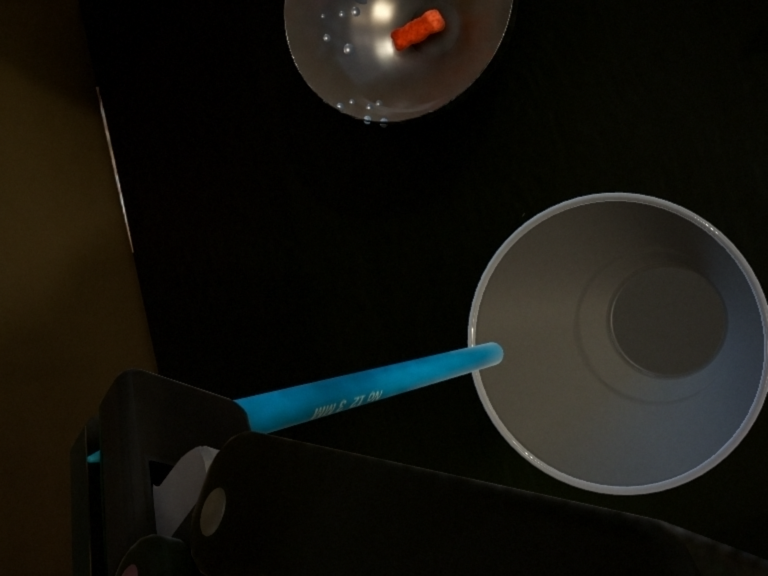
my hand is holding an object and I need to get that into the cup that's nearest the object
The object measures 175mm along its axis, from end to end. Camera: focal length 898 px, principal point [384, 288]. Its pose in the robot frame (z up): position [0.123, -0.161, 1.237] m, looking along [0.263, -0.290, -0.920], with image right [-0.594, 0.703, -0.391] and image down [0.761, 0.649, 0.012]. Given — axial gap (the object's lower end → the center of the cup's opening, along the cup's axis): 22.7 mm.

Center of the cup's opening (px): [610, 344]
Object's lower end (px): [493, 353]
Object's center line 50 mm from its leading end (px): [432, 369]
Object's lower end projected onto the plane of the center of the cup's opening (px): [512, 348]
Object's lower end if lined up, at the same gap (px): [598, 349]
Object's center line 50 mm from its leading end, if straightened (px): [440, 368]
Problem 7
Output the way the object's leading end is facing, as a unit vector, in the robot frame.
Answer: [-0.03, 0.03, -1.00]
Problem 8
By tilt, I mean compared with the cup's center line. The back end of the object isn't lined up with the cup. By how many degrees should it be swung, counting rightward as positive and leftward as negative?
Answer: +3°
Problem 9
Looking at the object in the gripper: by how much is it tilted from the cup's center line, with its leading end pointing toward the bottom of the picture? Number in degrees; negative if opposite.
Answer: 0
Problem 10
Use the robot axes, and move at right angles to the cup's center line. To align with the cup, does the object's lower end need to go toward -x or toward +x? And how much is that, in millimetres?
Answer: -x, 22.7 mm
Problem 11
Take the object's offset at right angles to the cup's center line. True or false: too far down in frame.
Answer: True
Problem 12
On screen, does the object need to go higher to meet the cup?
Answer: Yes
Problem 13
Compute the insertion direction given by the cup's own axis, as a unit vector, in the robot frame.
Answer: [0.00, 0.00, -1.00]
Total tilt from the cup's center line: 3 degrees
